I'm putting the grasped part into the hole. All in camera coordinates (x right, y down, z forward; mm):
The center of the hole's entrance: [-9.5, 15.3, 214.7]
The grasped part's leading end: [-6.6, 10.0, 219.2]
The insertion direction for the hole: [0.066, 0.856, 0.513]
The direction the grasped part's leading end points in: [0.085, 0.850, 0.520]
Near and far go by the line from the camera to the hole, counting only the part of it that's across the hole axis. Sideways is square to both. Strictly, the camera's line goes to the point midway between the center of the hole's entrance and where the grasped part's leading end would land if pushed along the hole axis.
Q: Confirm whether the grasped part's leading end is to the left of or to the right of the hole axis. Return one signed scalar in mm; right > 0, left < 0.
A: 3.6
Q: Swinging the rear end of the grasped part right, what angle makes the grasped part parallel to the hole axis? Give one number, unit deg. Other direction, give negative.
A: 1.1
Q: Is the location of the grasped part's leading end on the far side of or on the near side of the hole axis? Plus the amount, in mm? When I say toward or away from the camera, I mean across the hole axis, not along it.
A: far side, 6.3 mm
